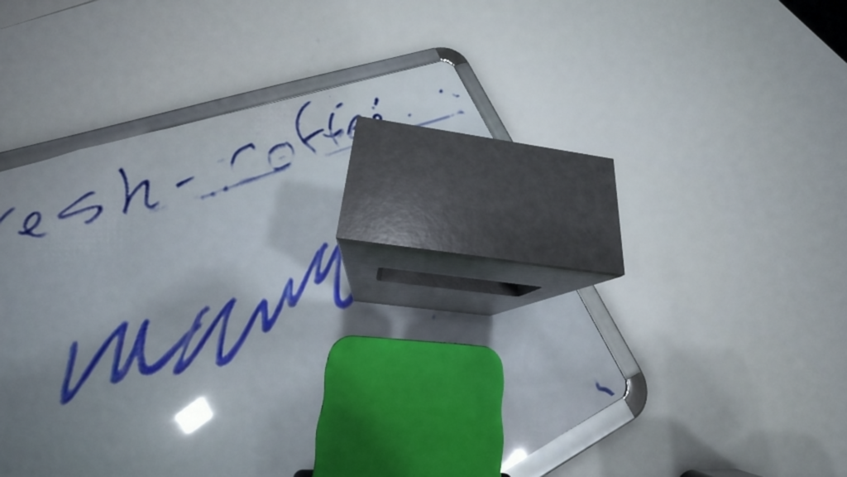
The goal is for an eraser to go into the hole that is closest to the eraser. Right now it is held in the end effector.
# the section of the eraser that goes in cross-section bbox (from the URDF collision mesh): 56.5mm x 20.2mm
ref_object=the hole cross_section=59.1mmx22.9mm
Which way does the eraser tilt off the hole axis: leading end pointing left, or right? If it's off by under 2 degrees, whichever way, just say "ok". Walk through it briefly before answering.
Leading end at (416, 339)
30 mm back along its center line: (409, 438)
If it were straight, that would be at (407, 438)
The difference has a component of 2.0 px right
At about 3.17 px/mm, that's 2.0 / 3.17 = 0.6 mm
Its back end leans asin(0.6 / 30) = 1° that way, so its leading end points left
Answer: ok
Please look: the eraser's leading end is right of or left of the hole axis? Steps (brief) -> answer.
Leading end at (416, 339), hole at (455, 283)
Gap along the axis ≈ 21.6 mm
Pushed straight in, it lands at (422, 277)
Its miss has a component of 33.8 px left
Scale that way ≈ 2.72 px/mm
Offset = 33.8 / 2.72 = 12.4 mm
Answer: Left
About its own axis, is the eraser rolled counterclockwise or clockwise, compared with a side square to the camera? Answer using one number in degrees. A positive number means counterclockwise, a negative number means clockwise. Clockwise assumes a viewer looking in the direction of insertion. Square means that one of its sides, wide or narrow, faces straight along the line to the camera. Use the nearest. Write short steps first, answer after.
Across its leading end, its midline runs from (343, 334) to (486, 344)
Square to the camera, that would run from (344, 334) to (488, 344)
So it's rolled about 7° clockwise
Answer: -7
